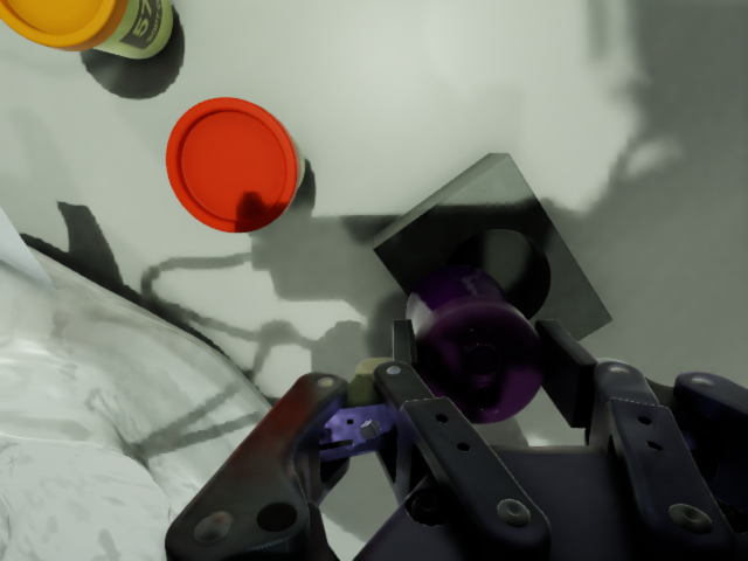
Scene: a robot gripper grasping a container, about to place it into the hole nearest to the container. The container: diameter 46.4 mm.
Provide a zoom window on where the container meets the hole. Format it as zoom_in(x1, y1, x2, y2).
zoom_in(360, 130, 650, 420)
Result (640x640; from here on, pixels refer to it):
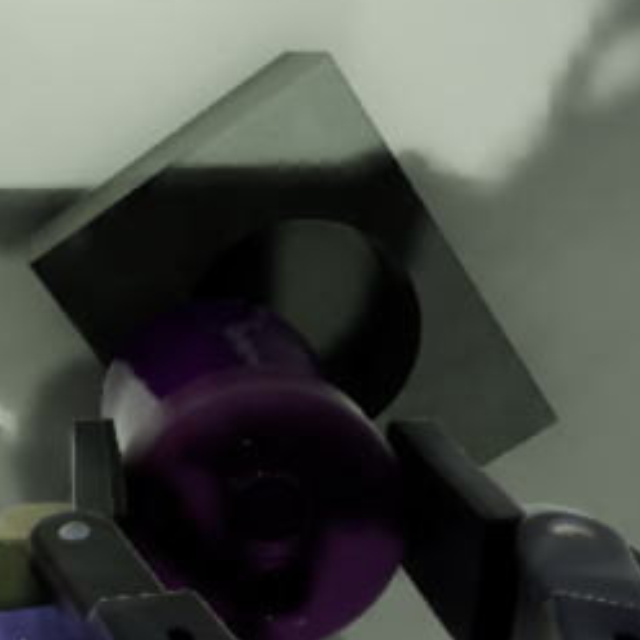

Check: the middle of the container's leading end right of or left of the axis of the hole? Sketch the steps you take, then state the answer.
Leading end at (212, 404), hole at (300, 337)
Gap along the axis ≈ 1.5 mm
Pushed straight in, it lands at (211, 401)
Its miss has a component of 84.1 px left
Scale that way ≈ 4.82 px/mm
Offset = 84.1 / 4.82 = 17.4 mm
So: left

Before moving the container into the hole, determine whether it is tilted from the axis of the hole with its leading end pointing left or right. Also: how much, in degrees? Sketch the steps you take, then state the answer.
Leading end at (212, 404)
50 mm back along its center line: (261, 515)
If it were straight, that would be at (262, 515)
The difference has a component of 1.3 px left
At about 6.33 px/mm, that's 1.3 / 6.33 = 0.2 mm
Its back end leans asin(0.2 / 50) = 0° that way
So: 0 degrees

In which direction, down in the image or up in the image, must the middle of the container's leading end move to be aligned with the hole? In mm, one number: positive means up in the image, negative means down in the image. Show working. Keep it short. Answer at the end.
Leading end at (212, 404), hole at (300, 337)
Gap along the axis ≈ 1.5 mm
Pushed straight in, it lands at (211, 401)
Its miss has a component of 64.7 px down in the image
Scale that way ≈ 4.56 px/mm
Offset = 64.7 / 4.56 = 14.2 mm
So: +14.2

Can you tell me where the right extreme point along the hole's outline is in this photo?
(420, 338)

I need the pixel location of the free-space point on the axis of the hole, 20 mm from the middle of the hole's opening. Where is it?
(326, 368)

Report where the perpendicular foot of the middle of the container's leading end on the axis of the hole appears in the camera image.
(301, 340)
